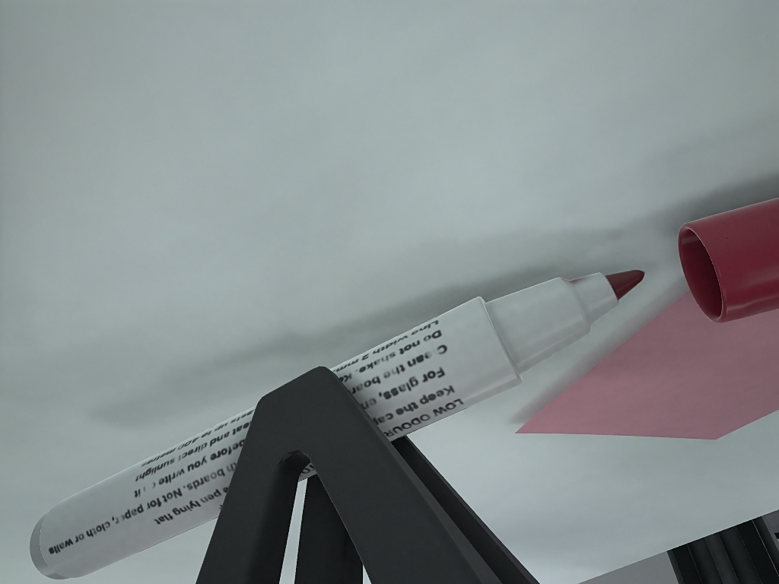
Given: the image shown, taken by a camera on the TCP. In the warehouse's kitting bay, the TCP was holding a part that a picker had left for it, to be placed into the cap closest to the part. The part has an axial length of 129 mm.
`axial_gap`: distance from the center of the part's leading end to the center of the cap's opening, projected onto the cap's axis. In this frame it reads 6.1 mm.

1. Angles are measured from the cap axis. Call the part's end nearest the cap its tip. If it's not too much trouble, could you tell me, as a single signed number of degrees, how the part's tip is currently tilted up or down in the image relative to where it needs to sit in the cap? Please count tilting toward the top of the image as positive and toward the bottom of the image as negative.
+10°

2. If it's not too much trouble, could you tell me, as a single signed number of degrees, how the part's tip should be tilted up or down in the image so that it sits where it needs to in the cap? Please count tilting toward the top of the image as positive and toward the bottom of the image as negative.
-10°

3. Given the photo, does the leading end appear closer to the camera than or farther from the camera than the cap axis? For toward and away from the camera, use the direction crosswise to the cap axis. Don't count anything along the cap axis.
farther

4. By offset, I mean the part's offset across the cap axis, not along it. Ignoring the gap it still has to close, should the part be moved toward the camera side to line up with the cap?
Yes

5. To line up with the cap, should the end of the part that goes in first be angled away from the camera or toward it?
toward

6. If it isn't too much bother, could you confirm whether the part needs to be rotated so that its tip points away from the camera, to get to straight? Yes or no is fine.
No
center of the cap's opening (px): (698, 273)
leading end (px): (645, 271)
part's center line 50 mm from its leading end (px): (375, 397)
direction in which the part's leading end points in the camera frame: [0.87, -0.45, -0.21]
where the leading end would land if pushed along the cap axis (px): (687, 260)
